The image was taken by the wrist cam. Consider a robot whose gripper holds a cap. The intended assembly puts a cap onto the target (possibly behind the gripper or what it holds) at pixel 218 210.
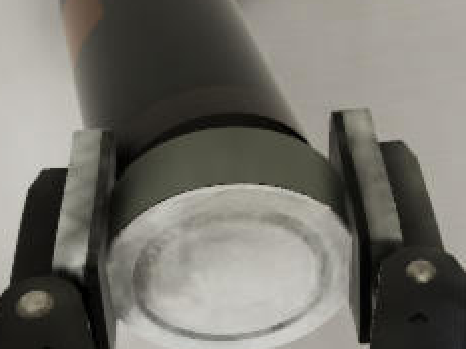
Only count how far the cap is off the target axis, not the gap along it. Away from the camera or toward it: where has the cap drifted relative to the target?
Toward it
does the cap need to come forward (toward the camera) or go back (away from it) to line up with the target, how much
back, 6 mm
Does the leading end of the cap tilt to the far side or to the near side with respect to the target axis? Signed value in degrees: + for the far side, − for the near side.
-7
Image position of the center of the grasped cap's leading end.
[227, 216]
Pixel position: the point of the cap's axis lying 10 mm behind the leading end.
[231, 263]
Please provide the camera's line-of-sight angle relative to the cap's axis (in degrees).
47°
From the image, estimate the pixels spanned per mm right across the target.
5.7
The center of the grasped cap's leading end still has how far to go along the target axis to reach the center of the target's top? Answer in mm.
10 mm
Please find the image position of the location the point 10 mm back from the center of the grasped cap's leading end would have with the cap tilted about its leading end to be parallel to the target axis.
[242, 254]
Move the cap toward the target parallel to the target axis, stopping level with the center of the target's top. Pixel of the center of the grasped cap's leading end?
[214, 181]
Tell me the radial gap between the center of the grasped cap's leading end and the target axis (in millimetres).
6 mm
